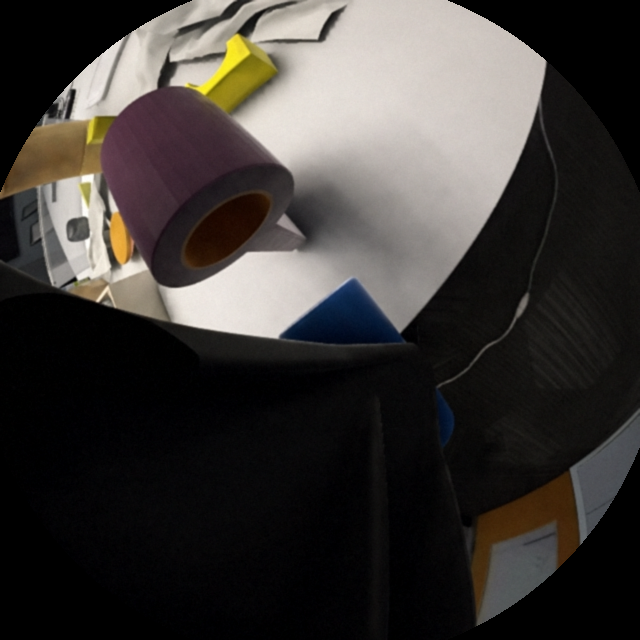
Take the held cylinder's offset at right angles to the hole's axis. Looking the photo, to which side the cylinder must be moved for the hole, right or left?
Left
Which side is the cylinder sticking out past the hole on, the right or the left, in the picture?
right
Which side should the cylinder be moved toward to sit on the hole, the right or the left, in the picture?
left
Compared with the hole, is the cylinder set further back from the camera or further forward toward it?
Further back
